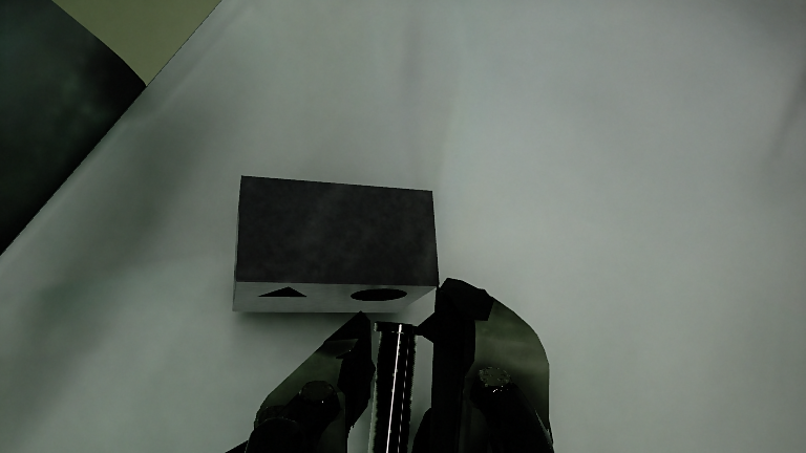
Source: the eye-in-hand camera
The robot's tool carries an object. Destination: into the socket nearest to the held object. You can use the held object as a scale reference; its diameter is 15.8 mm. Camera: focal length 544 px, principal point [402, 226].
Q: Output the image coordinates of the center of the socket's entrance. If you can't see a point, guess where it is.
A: [378, 295]

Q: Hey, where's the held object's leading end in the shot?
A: [399, 323]

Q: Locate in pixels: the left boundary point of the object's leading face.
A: [375, 321]

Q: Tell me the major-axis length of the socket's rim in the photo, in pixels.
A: 56 px

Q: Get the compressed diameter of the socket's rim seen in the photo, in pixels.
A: 12 px

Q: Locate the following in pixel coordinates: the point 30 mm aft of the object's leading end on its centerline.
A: [390, 423]

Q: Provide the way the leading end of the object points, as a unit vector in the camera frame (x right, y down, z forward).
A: [0.09, -0.97, 0.20]

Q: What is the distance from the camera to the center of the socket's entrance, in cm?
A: 17.9 cm

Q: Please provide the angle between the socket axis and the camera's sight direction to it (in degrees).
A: 78 degrees

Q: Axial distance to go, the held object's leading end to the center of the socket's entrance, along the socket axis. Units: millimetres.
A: 9.9 mm

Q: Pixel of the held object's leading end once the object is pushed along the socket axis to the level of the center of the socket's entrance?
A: [398, 292]

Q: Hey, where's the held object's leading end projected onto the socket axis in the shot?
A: [380, 325]

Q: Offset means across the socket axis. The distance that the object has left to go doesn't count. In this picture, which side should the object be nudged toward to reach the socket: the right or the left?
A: It should be nudged toward the left.

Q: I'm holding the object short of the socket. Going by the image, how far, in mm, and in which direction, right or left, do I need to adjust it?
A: 6.3 mm, left

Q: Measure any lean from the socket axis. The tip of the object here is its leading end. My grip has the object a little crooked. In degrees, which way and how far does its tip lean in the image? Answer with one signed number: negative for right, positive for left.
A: -8°

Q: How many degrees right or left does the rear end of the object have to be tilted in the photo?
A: 8° right.

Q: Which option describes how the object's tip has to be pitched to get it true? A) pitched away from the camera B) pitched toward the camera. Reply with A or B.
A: A

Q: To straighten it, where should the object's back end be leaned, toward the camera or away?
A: It should be leaned toward the camera.
